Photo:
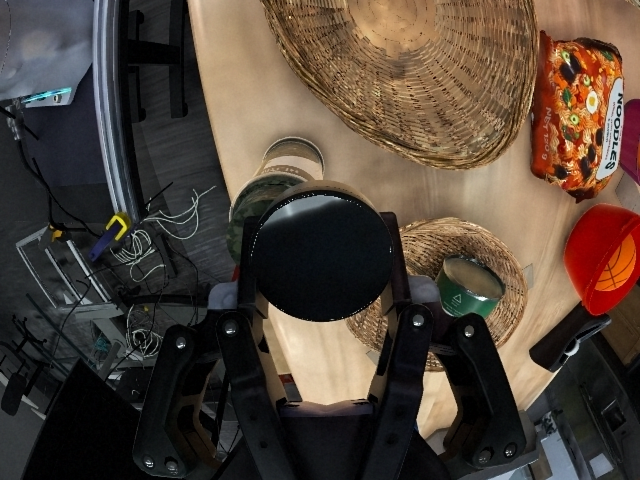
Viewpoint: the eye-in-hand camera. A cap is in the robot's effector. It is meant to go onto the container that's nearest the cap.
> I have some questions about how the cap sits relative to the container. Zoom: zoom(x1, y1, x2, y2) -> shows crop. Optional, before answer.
zoom(210, 80, 500, 370)
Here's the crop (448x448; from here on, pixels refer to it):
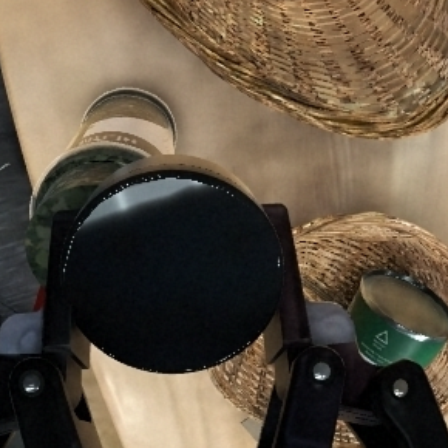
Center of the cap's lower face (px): (172, 250)
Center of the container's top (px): (98, 254)
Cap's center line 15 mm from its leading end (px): (172, 275)
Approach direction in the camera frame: [-0.01, -0.51, 0.86]
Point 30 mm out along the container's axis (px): (81, 327)
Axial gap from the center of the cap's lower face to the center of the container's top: 0.55 cm
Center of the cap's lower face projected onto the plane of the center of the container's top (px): (171, 240)
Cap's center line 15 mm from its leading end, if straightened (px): (173, 285)

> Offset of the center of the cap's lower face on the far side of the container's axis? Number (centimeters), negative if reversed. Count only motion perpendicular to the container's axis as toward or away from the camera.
-0.70

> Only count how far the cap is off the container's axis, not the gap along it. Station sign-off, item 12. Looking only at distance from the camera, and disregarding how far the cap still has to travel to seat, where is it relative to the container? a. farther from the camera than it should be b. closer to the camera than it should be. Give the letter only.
b

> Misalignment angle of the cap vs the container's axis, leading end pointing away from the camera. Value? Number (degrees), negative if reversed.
9
